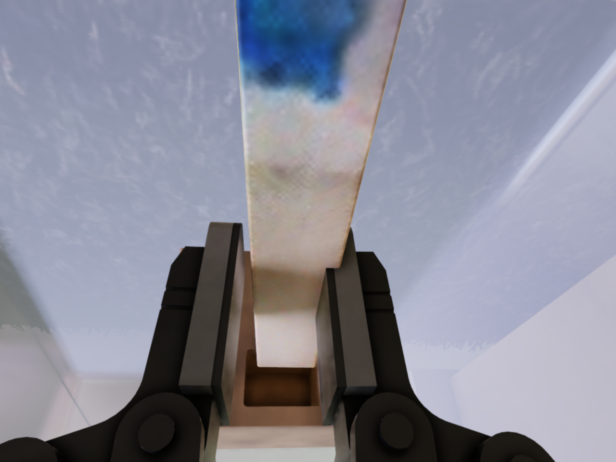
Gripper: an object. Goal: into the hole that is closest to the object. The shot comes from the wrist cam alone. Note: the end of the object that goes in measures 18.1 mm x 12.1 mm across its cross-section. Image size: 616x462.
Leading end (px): (286, 349)
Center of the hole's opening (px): (283, 376)
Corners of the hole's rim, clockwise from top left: (246, 349), (318, 350), (322, 406), (243, 406)
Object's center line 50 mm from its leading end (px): (295, 260)
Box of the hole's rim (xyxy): [243, 349, 322, 406]
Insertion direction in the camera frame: [-0.14, 0.64, 0.76]
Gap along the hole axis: 2 mm
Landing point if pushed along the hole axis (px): (285, 352)
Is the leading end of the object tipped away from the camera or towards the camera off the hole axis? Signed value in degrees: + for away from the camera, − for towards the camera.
2
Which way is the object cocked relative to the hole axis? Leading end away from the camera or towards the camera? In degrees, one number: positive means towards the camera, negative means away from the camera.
-2
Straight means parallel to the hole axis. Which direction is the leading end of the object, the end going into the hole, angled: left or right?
right
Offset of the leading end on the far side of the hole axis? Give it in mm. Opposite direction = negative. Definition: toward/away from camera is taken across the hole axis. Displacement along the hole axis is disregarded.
8
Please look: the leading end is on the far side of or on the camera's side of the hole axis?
Far side
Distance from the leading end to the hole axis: 8 mm
